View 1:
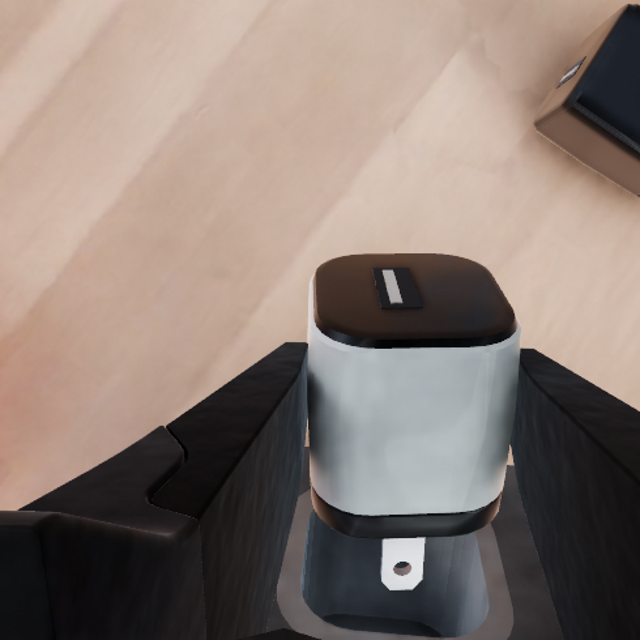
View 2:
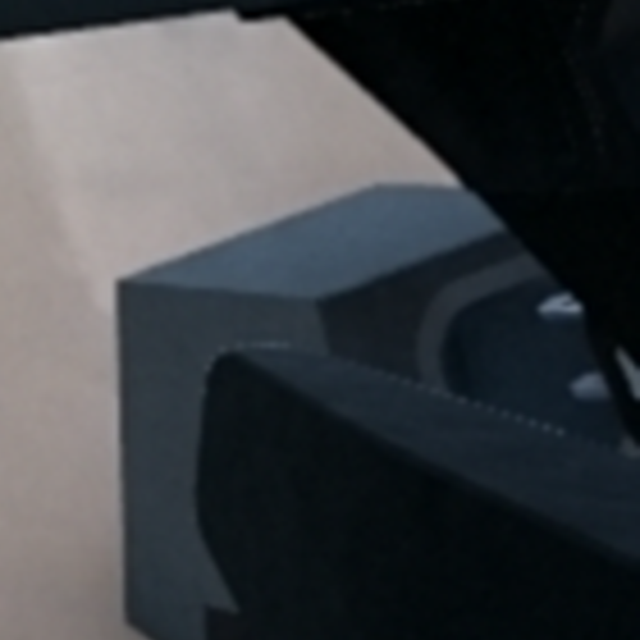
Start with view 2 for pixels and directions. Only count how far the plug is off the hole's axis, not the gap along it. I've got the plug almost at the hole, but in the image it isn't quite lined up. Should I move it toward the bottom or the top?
bottom

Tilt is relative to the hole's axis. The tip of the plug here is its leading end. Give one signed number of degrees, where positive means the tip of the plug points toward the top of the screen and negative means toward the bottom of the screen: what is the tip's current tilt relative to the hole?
-5

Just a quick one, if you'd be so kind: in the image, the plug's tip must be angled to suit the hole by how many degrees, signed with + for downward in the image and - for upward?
-5°

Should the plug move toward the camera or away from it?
away

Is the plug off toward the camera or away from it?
toward

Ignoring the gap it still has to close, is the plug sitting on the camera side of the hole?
Yes

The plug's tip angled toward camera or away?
toward

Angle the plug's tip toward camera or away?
away
